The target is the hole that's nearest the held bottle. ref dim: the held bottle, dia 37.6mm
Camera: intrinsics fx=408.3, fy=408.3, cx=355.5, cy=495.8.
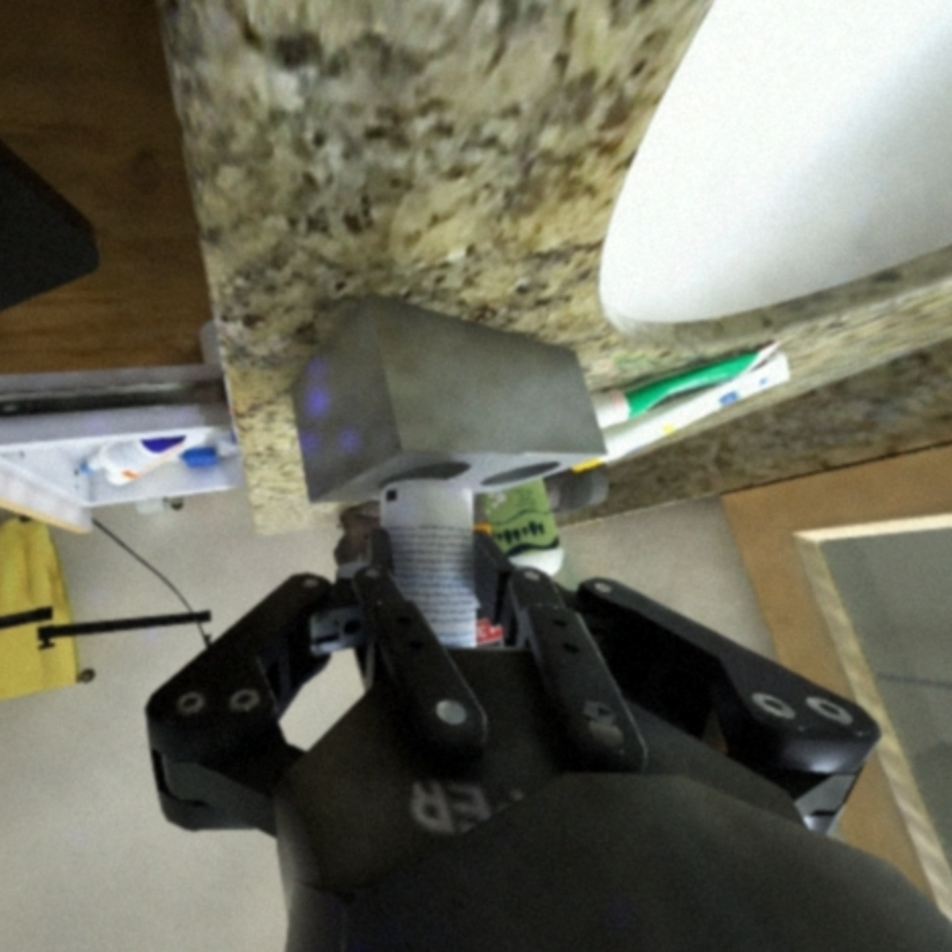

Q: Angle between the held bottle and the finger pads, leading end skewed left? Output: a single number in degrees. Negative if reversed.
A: 0
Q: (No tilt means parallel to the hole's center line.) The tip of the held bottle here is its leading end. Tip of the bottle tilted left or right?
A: Right
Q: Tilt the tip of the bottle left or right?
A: Left
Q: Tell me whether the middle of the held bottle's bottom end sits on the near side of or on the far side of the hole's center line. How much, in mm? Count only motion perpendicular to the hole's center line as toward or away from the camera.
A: Hard to tell from this view: probably between 8.0 mm to the near side and 10.0 mm to the far side. A closer look or another angle would help.
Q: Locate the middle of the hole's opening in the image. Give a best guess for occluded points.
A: (423, 477)
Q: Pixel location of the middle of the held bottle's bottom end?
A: (425, 486)
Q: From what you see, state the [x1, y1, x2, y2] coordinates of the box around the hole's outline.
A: [377, 462, 470, 490]
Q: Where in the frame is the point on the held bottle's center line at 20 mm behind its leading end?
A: (426, 533)
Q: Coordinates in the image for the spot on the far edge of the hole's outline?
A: (425, 485)
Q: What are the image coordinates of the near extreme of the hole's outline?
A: (420, 467)
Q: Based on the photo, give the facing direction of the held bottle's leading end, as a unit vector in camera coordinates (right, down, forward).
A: [0.02, -0.99, 0.17]
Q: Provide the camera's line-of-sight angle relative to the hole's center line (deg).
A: 78
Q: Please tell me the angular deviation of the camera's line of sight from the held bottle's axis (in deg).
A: 79
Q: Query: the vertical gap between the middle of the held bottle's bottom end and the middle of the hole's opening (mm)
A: 4.6
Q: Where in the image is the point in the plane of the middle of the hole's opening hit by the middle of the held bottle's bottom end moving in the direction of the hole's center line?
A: (423, 476)
